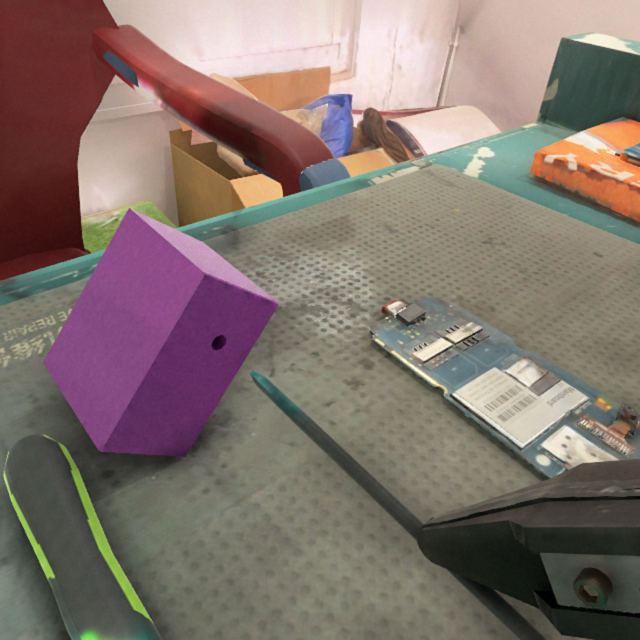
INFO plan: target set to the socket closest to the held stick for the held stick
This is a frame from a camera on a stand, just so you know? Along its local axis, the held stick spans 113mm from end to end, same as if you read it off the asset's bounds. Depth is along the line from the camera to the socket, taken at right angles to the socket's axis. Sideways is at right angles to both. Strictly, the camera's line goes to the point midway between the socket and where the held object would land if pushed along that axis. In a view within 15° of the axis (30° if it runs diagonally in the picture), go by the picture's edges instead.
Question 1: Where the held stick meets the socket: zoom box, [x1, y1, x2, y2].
[180, 300, 350, 470]
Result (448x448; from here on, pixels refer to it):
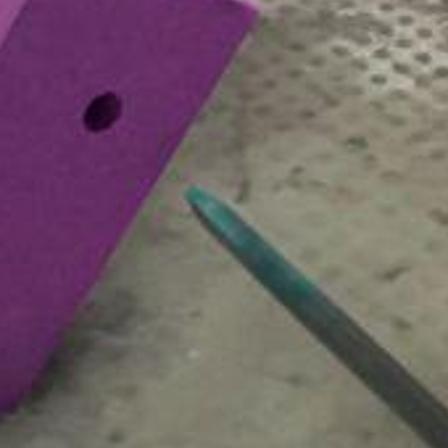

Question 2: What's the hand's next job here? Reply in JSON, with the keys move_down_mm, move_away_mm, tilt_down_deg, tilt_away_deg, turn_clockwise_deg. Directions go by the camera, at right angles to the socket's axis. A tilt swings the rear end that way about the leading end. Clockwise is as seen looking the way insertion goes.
{"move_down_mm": 0.4, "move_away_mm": -7.2, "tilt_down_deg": 1, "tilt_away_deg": -8, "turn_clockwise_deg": 0}
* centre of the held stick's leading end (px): [190, 192]
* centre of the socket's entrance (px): [103, 112]
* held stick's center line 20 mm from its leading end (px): [315, 311]

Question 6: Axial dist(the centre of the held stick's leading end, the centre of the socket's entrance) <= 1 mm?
no
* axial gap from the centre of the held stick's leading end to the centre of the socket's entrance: 10.6 mm
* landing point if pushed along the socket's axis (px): [137, 140]
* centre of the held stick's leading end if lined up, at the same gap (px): [156, 165]
